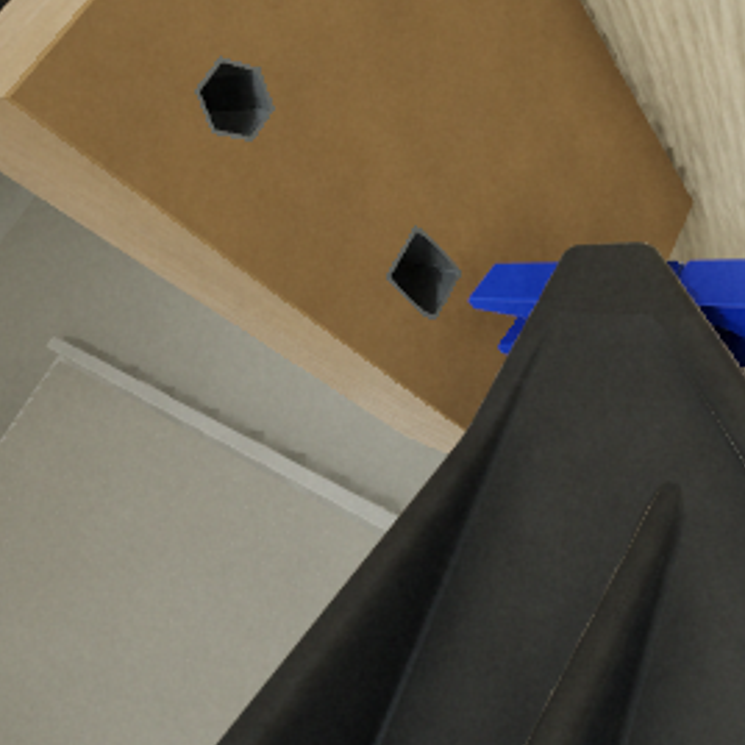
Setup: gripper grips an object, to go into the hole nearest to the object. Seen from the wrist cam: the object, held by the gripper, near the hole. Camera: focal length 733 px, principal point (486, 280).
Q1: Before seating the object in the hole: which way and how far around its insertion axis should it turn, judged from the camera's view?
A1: counterclockwise 17°

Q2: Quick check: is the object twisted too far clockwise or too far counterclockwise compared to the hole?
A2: clockwise

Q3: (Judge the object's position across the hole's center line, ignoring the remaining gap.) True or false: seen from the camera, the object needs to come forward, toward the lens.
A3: False

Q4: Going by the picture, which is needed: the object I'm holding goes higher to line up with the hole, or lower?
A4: higher

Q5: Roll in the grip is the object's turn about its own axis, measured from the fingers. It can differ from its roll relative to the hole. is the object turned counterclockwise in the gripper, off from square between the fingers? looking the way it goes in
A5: no

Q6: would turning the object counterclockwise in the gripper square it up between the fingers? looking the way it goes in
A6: yes

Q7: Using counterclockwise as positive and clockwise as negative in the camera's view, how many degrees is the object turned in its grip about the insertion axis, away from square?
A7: -17°

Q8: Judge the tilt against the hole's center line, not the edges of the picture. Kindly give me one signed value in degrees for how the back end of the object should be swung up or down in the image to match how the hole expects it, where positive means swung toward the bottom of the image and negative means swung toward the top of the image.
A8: +8°
